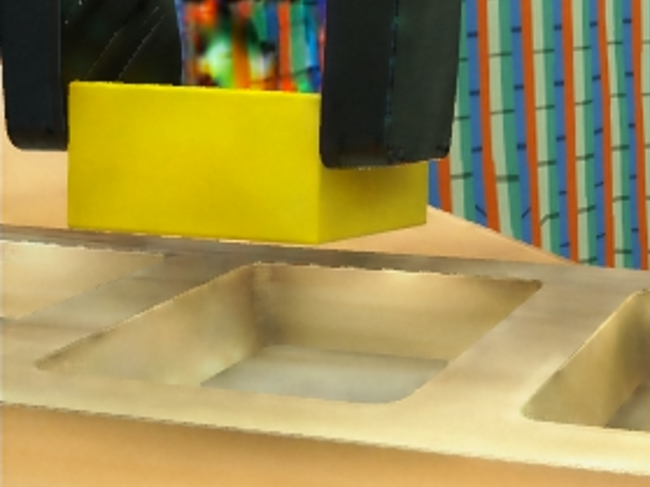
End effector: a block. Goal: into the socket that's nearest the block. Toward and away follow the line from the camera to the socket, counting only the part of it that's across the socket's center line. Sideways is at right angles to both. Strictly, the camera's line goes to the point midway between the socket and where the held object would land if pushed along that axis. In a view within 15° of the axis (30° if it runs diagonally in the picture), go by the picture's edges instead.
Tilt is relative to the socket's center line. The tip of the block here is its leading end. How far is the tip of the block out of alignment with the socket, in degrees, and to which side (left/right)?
6 degrees, left
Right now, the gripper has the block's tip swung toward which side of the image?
Left
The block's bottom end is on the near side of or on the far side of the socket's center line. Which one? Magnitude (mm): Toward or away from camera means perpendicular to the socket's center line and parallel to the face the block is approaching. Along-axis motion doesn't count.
Far side, 16.4 mm
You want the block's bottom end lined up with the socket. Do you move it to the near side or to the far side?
Near side
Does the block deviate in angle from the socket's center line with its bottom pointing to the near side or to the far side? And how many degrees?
Near side, 9°
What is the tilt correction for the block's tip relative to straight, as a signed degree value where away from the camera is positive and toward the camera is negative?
+9°
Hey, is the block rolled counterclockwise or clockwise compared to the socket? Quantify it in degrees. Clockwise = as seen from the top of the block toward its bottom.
Counterclockwise, 6°
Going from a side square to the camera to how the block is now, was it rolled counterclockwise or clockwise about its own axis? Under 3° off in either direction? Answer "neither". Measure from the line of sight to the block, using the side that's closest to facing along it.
Clockwise
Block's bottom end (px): (264,227)
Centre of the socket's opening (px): (313,321)
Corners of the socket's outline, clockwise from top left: (20,368), (254,261), (548,284), (397,406)
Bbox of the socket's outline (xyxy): [20, 261, 548, 406]
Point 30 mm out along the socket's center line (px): (292,43)
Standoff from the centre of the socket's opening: 6.8 mm
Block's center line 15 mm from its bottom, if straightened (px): (254,101)
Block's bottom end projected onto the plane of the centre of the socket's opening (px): (269,283)
